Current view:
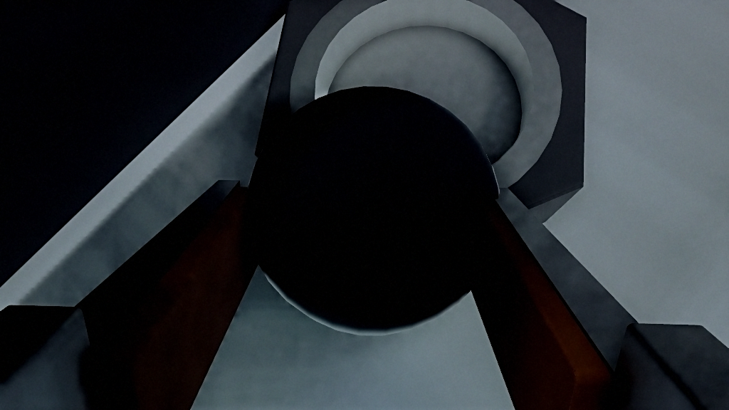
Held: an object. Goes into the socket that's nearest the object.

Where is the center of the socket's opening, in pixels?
[421, 84]
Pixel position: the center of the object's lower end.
[371, 224]
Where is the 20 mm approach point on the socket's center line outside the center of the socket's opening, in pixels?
[423, 28]
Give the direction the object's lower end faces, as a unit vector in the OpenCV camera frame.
[0.00, 0.29, 0.96]
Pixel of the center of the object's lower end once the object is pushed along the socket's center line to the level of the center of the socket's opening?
[373, 229]
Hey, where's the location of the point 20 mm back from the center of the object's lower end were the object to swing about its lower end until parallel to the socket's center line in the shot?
[361, 194]
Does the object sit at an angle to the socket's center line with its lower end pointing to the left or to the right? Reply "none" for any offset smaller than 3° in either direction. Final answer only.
left
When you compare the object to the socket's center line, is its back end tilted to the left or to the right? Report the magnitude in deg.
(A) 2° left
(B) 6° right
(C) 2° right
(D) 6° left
B
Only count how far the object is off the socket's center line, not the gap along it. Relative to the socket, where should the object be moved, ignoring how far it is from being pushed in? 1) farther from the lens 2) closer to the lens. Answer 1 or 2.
1
